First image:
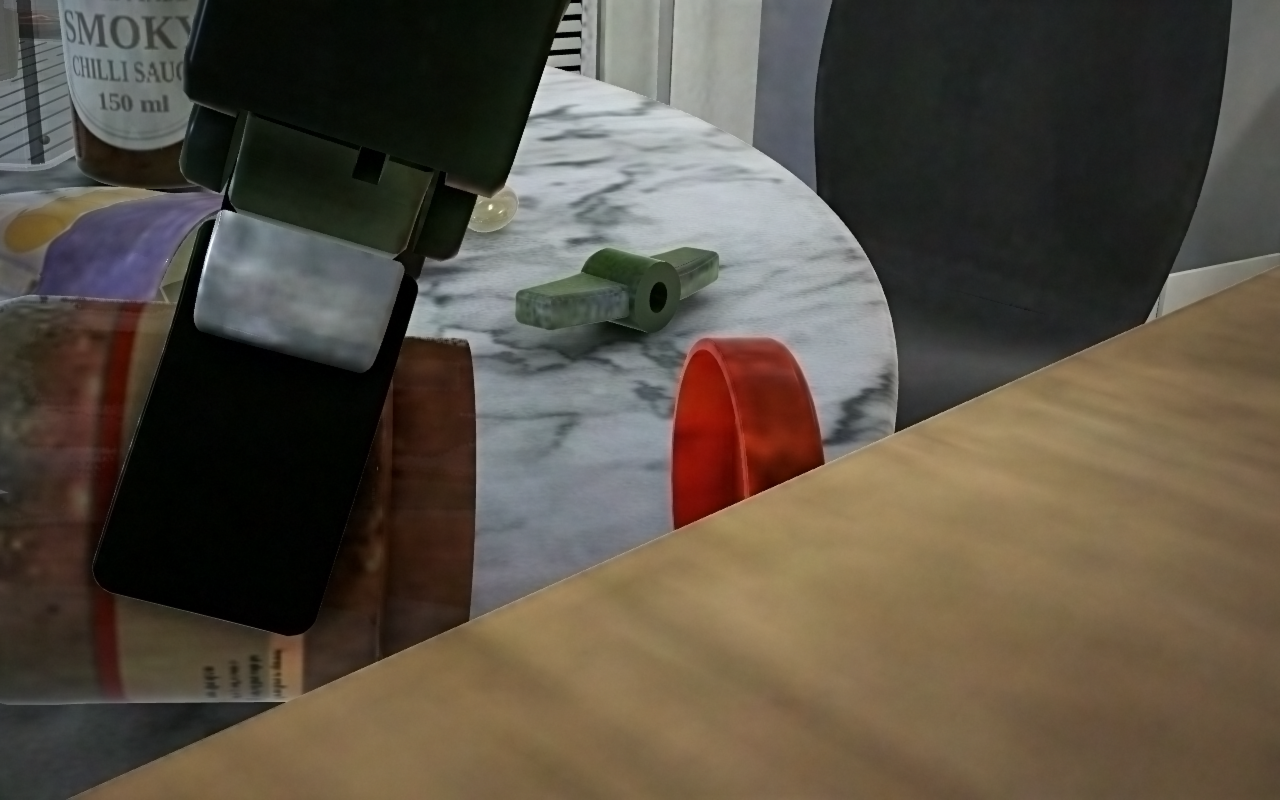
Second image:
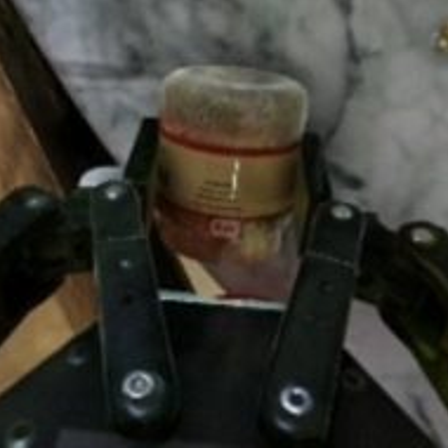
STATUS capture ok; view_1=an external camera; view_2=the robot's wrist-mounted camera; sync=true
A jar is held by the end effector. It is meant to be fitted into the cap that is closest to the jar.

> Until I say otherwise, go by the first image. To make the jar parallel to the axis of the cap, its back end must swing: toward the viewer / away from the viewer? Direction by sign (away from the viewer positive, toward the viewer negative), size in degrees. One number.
1
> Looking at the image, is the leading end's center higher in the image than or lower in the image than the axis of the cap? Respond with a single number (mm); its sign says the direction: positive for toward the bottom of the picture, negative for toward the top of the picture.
-1
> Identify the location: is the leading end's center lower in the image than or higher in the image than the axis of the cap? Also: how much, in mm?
Higher, 1 mm
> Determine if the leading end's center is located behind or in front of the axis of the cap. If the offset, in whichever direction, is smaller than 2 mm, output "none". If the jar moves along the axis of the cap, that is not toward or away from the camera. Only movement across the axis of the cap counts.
In front
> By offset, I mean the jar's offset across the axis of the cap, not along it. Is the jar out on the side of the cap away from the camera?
No
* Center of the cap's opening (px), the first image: [705, 502]
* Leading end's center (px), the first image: [459, 506]
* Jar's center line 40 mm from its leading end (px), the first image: [99, 500]
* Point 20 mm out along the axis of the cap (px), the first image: [553, 508]
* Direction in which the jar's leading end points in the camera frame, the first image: [0.98, 0.03, 0.20]
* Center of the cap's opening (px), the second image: [250, 325]
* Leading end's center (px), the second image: [219, 234]
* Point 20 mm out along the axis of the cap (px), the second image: [257, 272]
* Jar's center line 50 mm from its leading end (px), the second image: [235, 86]
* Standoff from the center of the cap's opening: 33 mm
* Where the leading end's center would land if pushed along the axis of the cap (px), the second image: [208, 324]
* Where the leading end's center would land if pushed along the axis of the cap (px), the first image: [732, 497]
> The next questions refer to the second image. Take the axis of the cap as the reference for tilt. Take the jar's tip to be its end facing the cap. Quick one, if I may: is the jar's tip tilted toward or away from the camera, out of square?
Away
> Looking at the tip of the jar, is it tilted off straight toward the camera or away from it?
Away
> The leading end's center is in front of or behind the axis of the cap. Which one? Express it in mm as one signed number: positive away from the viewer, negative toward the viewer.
-3
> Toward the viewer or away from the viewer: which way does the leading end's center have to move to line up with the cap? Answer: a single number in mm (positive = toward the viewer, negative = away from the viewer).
-3
